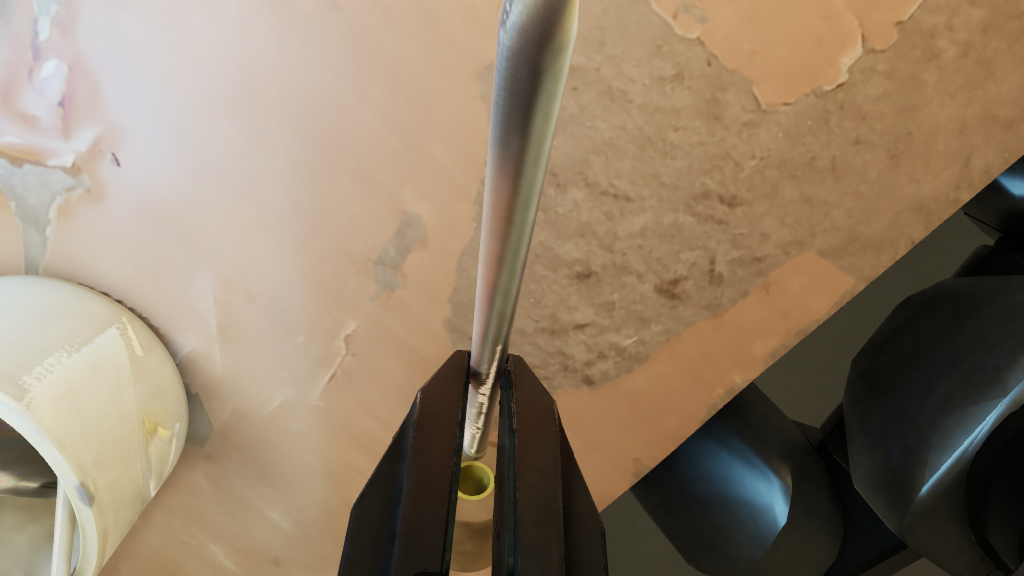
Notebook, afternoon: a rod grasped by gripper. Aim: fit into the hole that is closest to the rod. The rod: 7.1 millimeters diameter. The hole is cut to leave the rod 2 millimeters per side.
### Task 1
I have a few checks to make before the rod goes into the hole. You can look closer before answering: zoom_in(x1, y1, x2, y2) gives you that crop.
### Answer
zoom_in(390, 350, 560, 520)
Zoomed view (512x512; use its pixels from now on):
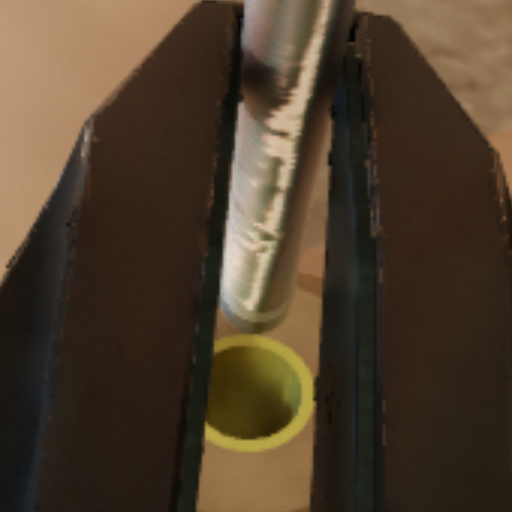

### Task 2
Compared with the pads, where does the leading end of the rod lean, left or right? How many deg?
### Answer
right, 1°

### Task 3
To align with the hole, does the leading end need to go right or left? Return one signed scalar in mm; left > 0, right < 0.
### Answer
-0.2

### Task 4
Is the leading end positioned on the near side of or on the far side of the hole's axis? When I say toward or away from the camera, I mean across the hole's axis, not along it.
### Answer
far side

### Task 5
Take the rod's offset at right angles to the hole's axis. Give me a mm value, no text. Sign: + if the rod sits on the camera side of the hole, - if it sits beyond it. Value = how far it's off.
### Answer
-1.5

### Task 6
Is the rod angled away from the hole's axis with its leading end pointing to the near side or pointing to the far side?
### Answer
far side

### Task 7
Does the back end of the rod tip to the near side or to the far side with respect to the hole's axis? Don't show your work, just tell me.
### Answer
near side

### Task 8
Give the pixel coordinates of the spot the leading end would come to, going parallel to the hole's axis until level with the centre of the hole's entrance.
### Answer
x=247, y=378

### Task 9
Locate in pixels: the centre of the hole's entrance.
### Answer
x=247, y=391

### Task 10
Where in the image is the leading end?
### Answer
x=255, y=297
